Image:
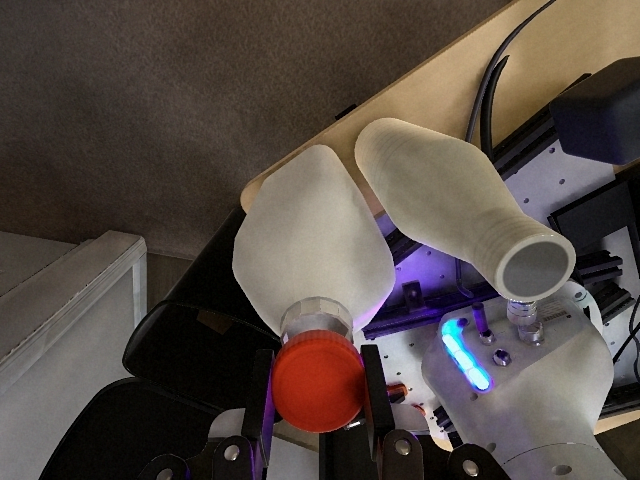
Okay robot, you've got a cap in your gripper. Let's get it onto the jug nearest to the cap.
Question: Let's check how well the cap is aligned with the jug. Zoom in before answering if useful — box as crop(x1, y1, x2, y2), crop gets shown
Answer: crop(220, 280, 390, 450)
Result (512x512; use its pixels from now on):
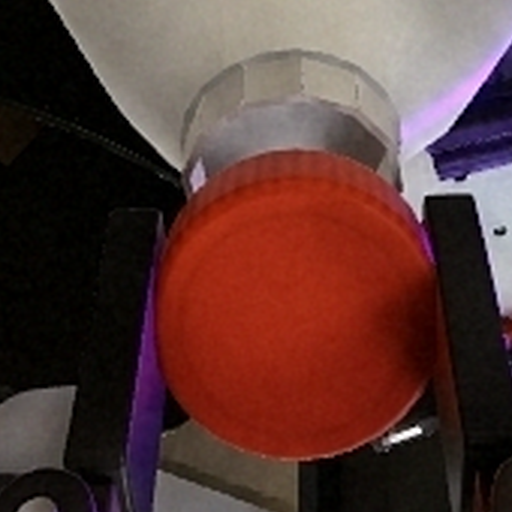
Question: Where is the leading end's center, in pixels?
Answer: (297, 276)
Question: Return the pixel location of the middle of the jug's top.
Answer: (293, 184)
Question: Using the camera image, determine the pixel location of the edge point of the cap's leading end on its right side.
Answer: (433, 273)
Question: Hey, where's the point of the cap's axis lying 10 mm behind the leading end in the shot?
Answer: (296, 313)
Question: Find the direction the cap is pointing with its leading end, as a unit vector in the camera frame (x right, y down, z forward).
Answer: [0.00, -0.09, 1.00]
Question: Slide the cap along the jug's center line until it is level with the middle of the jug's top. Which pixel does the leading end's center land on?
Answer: (295, 218)
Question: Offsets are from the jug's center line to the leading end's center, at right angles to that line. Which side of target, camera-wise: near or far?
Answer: Far.
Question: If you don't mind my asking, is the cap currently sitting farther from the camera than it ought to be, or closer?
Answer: farther
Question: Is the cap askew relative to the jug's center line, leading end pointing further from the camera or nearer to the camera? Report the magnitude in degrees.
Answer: further, 20 degrees
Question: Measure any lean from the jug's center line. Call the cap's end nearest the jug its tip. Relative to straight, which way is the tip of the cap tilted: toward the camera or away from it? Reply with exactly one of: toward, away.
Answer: away
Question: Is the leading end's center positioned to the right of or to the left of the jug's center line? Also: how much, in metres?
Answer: 0.000 m
